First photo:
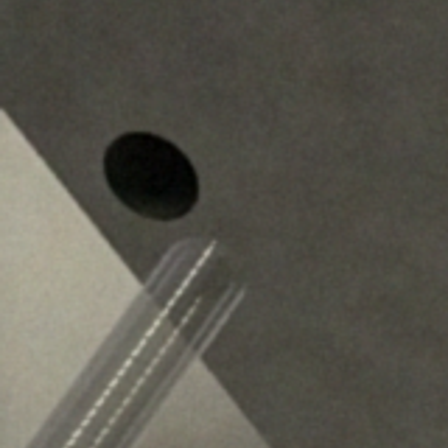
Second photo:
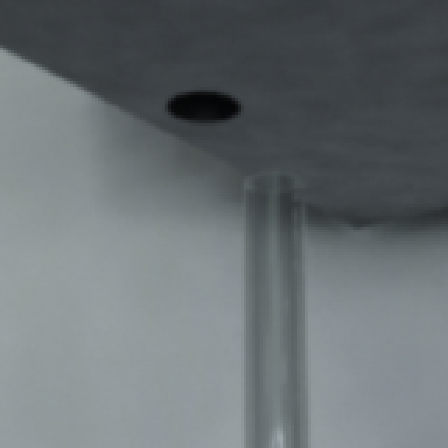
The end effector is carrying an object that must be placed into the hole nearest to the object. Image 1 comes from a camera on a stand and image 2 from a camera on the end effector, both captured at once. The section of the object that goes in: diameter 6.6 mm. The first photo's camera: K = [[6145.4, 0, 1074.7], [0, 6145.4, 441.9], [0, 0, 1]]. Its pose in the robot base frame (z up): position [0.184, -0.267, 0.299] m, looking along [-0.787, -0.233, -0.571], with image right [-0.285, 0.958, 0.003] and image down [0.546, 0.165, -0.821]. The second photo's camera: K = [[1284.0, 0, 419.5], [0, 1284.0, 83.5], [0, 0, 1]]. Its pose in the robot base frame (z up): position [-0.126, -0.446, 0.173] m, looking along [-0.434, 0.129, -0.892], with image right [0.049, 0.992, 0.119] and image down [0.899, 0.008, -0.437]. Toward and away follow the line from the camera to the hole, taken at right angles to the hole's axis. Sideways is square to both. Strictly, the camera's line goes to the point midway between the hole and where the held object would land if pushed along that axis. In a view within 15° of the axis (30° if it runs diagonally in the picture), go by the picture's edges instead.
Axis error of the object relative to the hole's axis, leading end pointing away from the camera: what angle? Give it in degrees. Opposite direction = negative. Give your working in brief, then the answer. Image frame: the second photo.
If it were straight, the object would be seen about 68° from end-on
It's seen about 69° from end-on
Its tail end leans 69 - 68 = 1° farther from the camera, so its leading end points closer to the camera
Answer: -1
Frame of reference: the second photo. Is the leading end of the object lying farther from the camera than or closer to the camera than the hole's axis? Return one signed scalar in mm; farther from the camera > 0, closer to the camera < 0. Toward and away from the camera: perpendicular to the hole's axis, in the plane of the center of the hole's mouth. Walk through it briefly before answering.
The second photo: leading end at x=273, y=181, hole at x=203, y=107
The first photo: leading end at x=205, y=273, hole at x=151, y=176
Let g be the gap along the axis, d the offset away from the second photo's camera, and s the offset to the right in the second photo
s ≈ 7.8 mm
In the second photo it looks 8.1 mm out along the axis: 0.91 g + 0.42 d - 0.01 s = 8.1
In the first photo it looks 7.9 mm across the axis (right is positive): 0.57 d + 0.82 s = 7.9
Solving: g = 7.8 mm, d = 2.6 mm
Answer: 2.6
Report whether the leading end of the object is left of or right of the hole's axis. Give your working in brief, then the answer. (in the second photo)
Leading end at x=273, y=181, hole at x=203, y=107
Gap along the axis ≈ 7.8 mm
Pushed straight in, it lands at x=273, y=118
Its miss has a component of 69.5 px right
Scale that way ≈ 8.93 px/mm
Offset = 69.5 / 8.93 = 7.8 mm
Answer: right
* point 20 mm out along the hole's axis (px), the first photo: x=44, y=311
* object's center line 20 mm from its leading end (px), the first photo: x=102, y=415
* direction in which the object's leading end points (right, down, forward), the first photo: [0.27, -0.55, 0.79]
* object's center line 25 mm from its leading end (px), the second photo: x=276, y=407
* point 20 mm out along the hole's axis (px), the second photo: x=199, y=280
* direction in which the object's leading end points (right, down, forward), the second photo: [-0.06, -0.90, 0.43]
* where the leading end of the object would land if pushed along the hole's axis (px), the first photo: x=245, y=221
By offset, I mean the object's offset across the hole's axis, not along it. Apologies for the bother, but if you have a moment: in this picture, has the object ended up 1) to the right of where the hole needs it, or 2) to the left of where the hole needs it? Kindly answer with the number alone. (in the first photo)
1
